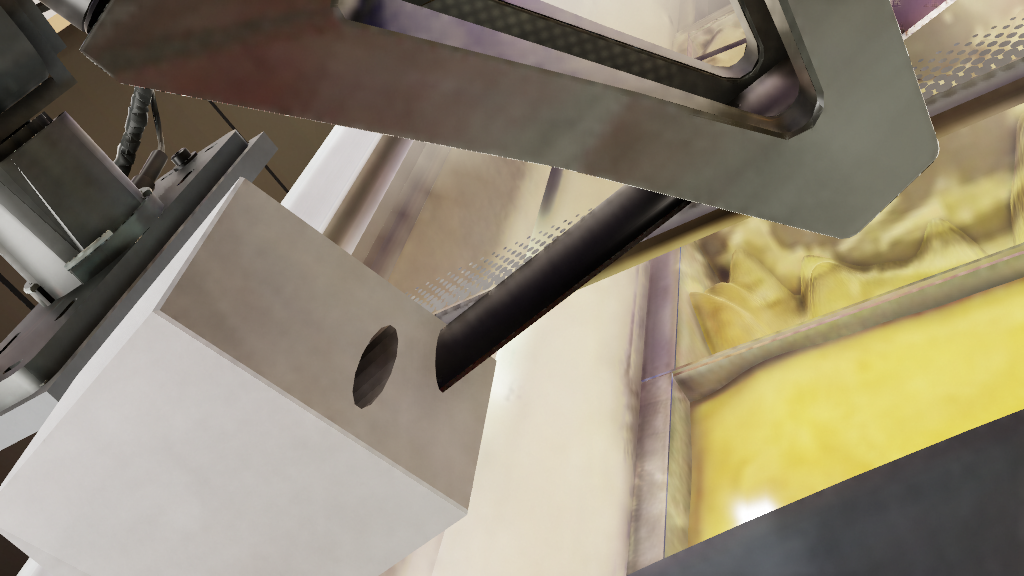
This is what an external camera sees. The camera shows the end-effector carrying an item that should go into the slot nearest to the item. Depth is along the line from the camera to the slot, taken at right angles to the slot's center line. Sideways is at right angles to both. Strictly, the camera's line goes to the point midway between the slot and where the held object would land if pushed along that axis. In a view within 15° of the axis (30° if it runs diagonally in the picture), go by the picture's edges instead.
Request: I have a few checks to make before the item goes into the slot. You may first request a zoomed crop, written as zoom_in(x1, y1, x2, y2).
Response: zoom_in(250, 56, 770, 576)
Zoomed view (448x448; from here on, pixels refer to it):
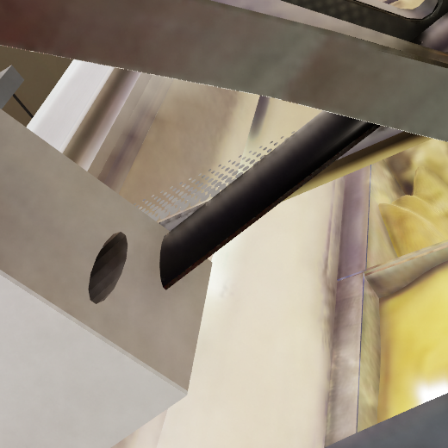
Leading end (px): [166, 260]
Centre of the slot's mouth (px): [108, 265]
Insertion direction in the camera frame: [-0.65, 0.55, 0.52]
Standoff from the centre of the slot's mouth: 17 mm
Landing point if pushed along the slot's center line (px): [104, 312]
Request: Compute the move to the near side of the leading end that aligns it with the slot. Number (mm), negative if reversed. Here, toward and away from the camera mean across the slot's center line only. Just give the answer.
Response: -8
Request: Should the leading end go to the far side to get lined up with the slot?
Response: Yes
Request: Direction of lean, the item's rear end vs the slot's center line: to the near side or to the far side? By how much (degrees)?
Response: 16° to the far side
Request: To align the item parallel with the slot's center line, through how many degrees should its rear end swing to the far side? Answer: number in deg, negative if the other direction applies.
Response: -16
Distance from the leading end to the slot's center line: 10 mm
